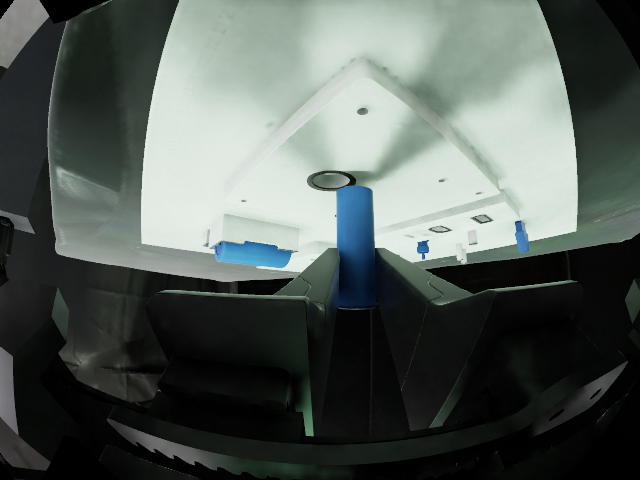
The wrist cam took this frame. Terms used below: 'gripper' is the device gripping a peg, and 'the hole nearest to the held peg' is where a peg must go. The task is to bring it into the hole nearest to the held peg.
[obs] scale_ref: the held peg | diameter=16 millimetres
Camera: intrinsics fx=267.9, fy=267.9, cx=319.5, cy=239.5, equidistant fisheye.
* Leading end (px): (354,191)
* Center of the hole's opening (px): (330,181)
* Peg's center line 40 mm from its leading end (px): (356,285)
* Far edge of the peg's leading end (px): (353,196)
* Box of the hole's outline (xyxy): [311, 173, 349, 189]
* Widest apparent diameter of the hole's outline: 38 px
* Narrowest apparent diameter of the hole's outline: 16 px
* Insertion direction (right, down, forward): [0.00, -0.97, 0.23]
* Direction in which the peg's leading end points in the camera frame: [0.00, -0.99, 0.15]
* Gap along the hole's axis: 6.1 mm
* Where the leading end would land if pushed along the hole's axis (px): (353,178)
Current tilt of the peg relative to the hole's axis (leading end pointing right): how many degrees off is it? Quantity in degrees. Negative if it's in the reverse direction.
0.3
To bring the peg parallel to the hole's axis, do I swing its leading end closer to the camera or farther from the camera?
Farther
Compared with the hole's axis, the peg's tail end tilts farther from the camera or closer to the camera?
Farther
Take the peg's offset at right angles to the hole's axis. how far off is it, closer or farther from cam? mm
closer, 2.7 mm
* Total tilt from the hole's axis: 4.8°
